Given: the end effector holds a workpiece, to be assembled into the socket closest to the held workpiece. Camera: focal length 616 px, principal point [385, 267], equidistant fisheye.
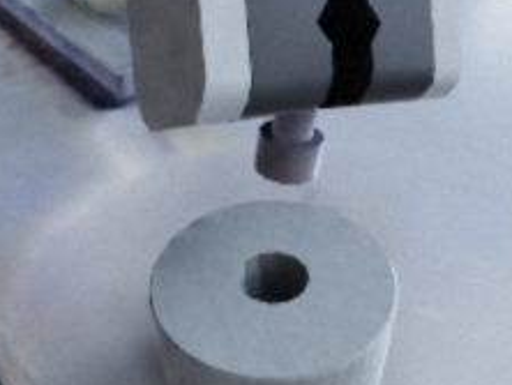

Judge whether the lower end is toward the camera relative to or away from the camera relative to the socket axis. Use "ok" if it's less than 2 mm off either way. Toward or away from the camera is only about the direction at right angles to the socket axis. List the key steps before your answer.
Lower end at [285, 168], socket at [273, 276]
Gap along the axis ≈ 15.4 mm
Pushed straight in, it lands at [282, 258]
Its miss has a component of 18.1 px away from the camera
Scale that way ≈ 5.11 px/mm
Offset = 18.1 / 5.11 = 3.5 mm
=> Away

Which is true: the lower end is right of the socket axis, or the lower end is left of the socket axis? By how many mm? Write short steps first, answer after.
Lower end at [285, 168], socket at [273, 276]
Gap along the axis ≈ 15.4 mm
Pushed straight in, it lands at [282, 258]
Its miss has a component of 9.2 px right
Scale that way ≈ 7.26 px/mm
Offset = 9.2 / 7.26 = 1.3 mm
=> Right, 1.3 mm
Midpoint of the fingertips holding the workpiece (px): [309, 121]
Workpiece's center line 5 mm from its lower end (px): [292, 132]
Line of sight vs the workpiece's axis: 62°
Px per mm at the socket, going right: 7.4
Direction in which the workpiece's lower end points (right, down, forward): [-0.24, 0.78, 0.57]
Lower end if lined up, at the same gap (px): [274, 185]
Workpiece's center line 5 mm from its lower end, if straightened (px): [286, 134]
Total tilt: 10°
